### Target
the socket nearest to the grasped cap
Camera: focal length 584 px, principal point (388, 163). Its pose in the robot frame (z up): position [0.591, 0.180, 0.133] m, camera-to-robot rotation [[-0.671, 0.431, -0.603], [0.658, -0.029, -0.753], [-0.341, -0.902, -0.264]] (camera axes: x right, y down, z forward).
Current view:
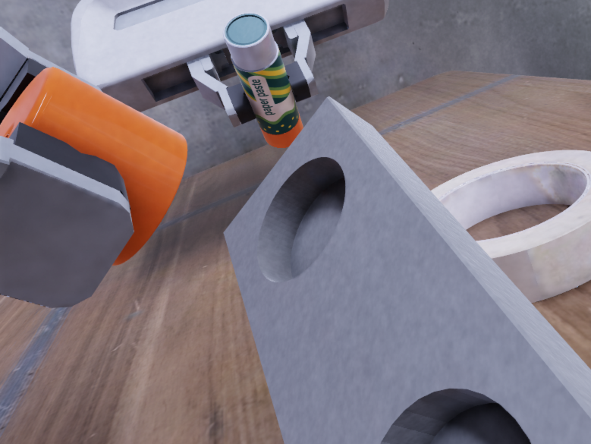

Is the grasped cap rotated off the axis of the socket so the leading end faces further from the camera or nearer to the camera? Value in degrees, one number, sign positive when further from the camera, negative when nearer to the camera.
1.2
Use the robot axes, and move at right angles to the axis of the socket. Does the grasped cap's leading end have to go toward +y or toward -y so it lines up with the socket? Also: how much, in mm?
-y, 4 mm
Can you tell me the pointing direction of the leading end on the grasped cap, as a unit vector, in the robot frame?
[-0.62, -0.02, -0.79]
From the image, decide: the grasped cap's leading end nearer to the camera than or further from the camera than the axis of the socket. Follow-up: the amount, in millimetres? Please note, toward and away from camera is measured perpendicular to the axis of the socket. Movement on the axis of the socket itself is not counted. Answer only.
nearer, 5 mm
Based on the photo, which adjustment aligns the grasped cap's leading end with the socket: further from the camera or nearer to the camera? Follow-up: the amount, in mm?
further, 5 mm
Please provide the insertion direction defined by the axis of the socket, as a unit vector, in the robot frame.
[-0.62, 0.00, -0.78]
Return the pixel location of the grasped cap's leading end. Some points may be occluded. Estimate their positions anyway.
(144, 197)
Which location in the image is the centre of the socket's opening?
(299, 217)
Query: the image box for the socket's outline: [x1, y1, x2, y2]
[257, 157, 345, 281]
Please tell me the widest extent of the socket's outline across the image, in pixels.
136 px
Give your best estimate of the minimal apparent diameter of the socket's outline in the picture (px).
69 px
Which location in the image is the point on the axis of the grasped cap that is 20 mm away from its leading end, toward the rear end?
(33, 146)
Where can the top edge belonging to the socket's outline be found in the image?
(328, 157)
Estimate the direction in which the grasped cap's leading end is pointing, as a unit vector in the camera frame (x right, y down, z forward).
[0.67, 0.45, 0.60]
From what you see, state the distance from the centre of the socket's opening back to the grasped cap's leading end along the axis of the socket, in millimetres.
35 mm
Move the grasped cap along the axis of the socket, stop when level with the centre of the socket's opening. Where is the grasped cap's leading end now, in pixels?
(291, 261)
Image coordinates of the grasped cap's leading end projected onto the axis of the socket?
(161, 148)
